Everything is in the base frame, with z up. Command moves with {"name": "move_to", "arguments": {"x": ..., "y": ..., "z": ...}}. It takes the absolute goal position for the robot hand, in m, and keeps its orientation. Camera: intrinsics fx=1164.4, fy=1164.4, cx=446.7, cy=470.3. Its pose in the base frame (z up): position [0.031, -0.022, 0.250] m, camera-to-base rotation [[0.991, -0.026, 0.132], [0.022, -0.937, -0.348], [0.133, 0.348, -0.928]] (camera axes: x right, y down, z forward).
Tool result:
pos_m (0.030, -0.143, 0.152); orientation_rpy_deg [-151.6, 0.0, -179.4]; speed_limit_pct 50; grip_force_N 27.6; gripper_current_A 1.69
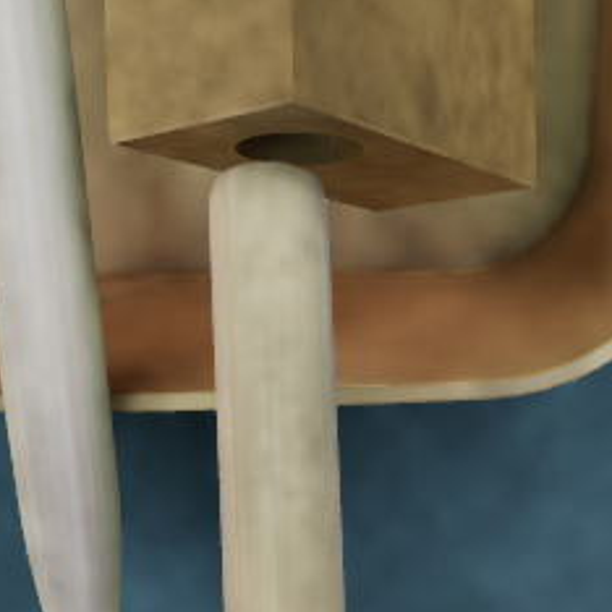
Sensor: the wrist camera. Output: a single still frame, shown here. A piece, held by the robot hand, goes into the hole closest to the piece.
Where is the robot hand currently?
(0.030, -0.143, 0.152)
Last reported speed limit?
50%
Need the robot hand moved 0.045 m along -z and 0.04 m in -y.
{"name": "move_to", "arguments": {"x": 0.030, "y": -0.183, "z": 0.107}}
